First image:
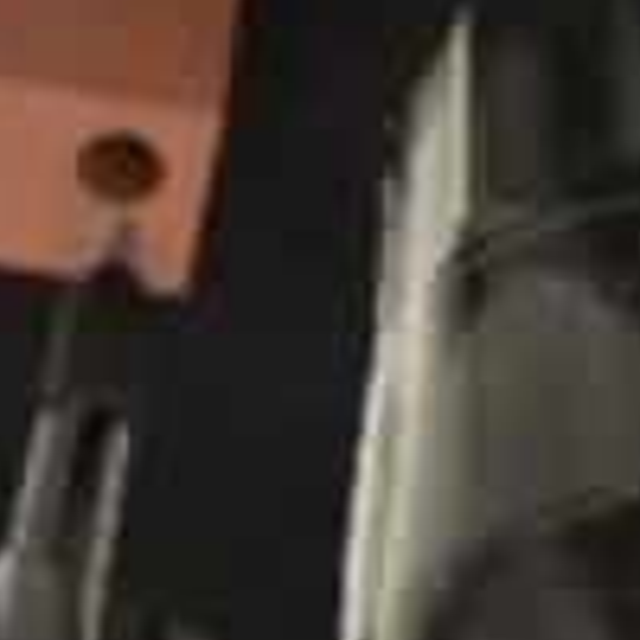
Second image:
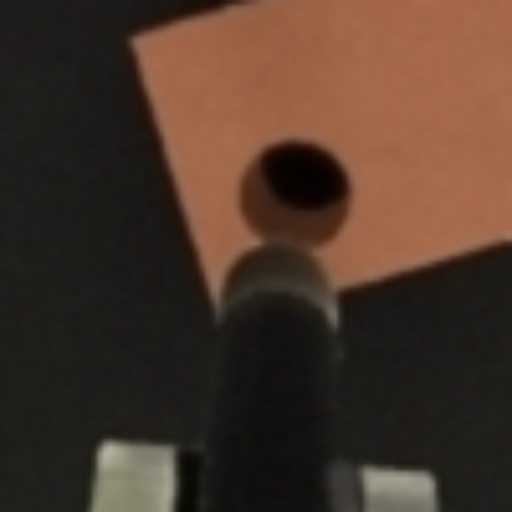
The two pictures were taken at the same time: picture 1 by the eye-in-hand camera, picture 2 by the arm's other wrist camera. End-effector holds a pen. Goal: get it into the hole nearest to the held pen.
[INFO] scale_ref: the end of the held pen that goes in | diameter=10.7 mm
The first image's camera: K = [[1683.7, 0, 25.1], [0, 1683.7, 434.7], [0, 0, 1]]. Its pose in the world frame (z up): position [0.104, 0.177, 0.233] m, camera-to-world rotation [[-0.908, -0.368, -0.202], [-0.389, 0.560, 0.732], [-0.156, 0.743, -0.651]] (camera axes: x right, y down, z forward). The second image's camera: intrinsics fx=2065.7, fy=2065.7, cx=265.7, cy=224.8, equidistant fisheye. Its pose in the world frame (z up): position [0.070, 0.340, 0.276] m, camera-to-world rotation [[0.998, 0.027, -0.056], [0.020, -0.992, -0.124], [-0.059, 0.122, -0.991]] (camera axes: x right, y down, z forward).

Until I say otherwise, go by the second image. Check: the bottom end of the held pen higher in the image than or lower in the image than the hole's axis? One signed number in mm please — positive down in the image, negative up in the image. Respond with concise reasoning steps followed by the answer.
Leading end at (280, 252), hole at (294, 196)
Gap along the axis ≈ 14.2 mm
Pushed straight in, it lands at (287, 234)
Its miss has a component of 37.9 px down in the image
Scale that way ≈ 9.33 px/mm
Offset = 37.9 / 9.33 = 4.1 mm
So: 4.1
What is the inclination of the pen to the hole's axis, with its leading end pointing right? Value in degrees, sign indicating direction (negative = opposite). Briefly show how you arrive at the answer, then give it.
Leading end at (280, 252)
50 mm back along its center line: (273, 397)
If it were straight, that would be at (245, 342)
The difference has a component of 27.2 px right
At about 13.13 px/mm, that's 27.2 / 13.13 = 2.1 mm
Its rear end leans asin(2.1 / 50) = 2° that way, so its leading end points left
So: -2
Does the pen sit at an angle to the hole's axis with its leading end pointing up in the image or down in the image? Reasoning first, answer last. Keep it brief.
Leading end at (280, 252)
50 mm back along its center line: (273, 397)
If it were straight, that would be at (245, 342)
The difference has a component of 55.8 px down in the image
At about 12.9 px/mm, that's 55.8 / 12.9 = 4.3 mm
Its rear end leans asin(4.3 / 50) = 5° that way, so its leading end points up in the image
So: Up
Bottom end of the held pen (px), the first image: (125, 221)
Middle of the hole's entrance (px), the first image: (120, 169)
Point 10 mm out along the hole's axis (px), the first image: (110, 218)
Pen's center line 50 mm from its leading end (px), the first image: (69, 500)
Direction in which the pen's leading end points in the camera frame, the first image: [0.16, -0.68, 0.72]
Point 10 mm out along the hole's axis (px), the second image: (290, 207)
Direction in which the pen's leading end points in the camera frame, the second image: [0.02, -0.21, 0.98]
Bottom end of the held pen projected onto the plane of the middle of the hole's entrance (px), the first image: (138, 150)
